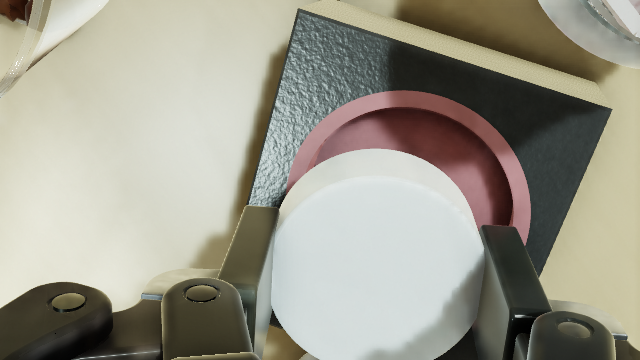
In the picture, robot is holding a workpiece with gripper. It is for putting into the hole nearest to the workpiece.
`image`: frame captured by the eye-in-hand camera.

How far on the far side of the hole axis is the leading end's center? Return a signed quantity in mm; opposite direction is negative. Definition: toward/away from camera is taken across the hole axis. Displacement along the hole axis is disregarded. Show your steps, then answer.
Leading end at [374, 244], hole at [403, 211]
Gap along the axis ≈ 15.9 mm
Pushed straight in, it lands at [384, 219]
Its miss has a component of 14.5 px further from the camera
Scale that way ≈ 3.93 px/mm
Offset = 14.5 / 3.93 = 3.7 mm
Answer: 3.7
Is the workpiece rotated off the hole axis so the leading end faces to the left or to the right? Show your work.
Leading end at [374, 244]
10 mm back along its center line: [375, 265]
If it were straight, that would be at [366, 262]
The difference has a component of 9.2 px to the right
At about 4.89 px/mm, that's 9.2 / 4.89 = 1.9 mm
Its tail end leans asin(1.9 / 10) = 11° that way, so its leading end points to the left
Answer: left
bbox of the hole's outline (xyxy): [300, 106, 513, 307]
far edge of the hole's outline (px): [368, 299]
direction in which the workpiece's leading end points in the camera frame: [0.05, -0.35, 0.94]
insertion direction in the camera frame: [0.23, -0.30, 0.93]
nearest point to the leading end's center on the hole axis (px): [394, 236]
